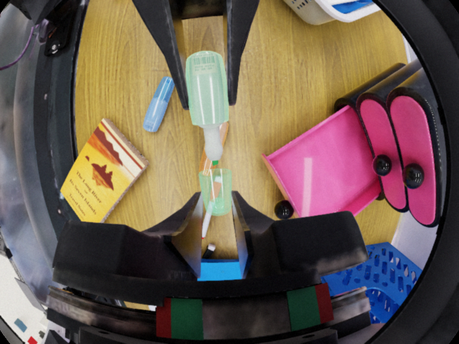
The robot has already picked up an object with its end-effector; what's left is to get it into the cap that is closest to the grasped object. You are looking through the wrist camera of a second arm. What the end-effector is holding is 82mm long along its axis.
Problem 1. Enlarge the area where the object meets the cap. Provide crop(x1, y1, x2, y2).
crop(140, 100, 240, 200)
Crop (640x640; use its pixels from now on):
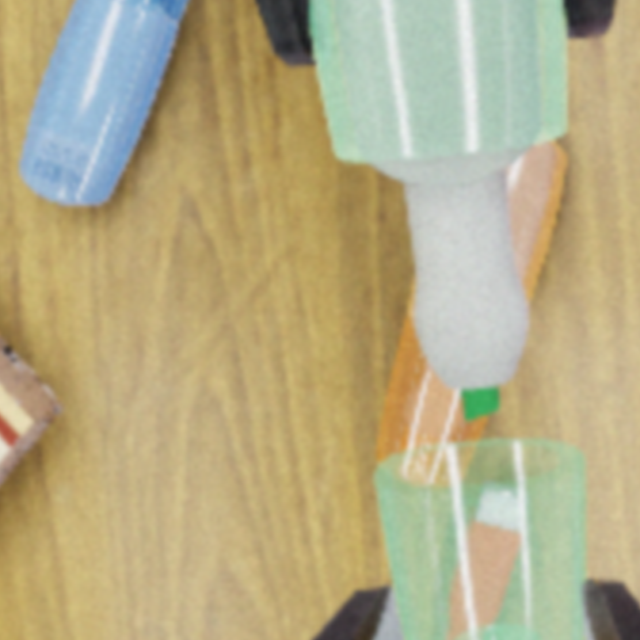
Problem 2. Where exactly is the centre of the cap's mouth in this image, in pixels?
(479, 464)
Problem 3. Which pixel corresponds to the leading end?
(482, 419)
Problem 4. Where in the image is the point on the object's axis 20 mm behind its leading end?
(464, 258)
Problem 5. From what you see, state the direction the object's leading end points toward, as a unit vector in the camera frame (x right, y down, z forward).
[0.07, 0.88, 0.47]
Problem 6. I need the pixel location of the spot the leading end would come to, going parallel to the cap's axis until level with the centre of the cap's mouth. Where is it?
(485, 456)
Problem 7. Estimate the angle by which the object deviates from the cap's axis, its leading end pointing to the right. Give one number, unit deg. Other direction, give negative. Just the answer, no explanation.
+2
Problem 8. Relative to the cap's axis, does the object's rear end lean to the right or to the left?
Left
